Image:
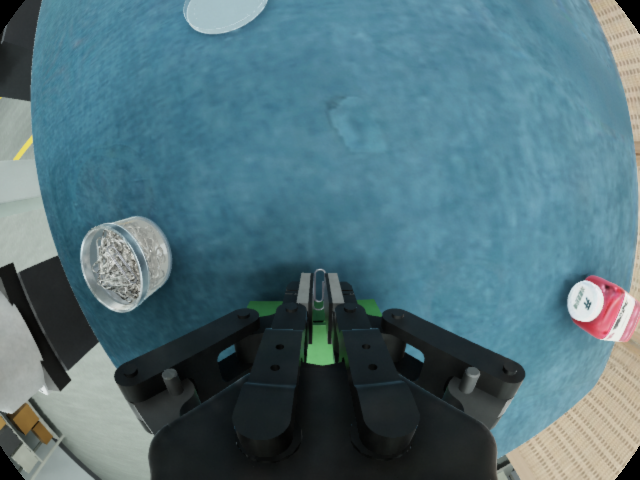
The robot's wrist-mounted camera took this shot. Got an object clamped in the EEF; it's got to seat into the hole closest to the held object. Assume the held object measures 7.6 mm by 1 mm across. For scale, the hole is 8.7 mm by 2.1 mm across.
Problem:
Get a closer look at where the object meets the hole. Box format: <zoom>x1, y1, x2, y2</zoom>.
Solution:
<zoom>270, 240, 370, 340</zoom>
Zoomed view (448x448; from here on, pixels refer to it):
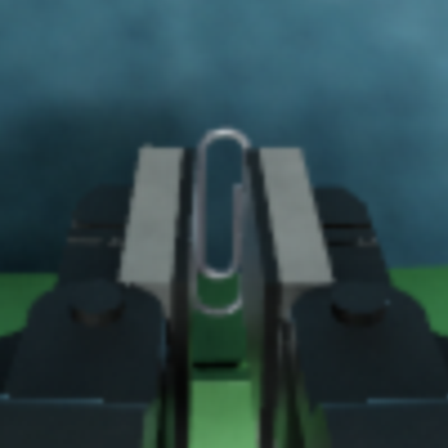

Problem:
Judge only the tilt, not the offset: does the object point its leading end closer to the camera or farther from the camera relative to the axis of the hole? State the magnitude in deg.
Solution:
farther, 11°

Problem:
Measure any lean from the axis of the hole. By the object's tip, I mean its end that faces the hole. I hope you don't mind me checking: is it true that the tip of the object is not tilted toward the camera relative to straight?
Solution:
Yes

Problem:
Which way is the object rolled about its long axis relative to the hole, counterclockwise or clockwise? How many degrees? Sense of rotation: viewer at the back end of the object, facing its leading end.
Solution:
Unclear from this view: somewhere between 23° clockwise and 13° counterclockwise. A closer look or another angle would help.

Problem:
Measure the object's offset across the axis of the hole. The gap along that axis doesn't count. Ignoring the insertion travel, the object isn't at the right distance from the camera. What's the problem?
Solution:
It's too far from the camera.

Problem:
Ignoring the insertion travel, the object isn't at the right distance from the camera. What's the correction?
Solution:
Bring it closer to the camera.

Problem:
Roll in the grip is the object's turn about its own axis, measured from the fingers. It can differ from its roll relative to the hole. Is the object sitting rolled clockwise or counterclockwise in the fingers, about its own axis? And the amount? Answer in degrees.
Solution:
Unclear from this view: somewhere between 13° clockwise and 23° counterclockwise. A closer look or another angle would help.

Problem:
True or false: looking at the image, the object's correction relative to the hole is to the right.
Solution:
True

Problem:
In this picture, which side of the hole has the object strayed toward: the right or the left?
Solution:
It has strayed toward the left.
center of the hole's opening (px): (224, 365)
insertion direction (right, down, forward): [0.00, 0.97, 0.23]
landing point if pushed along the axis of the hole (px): (217, 346)
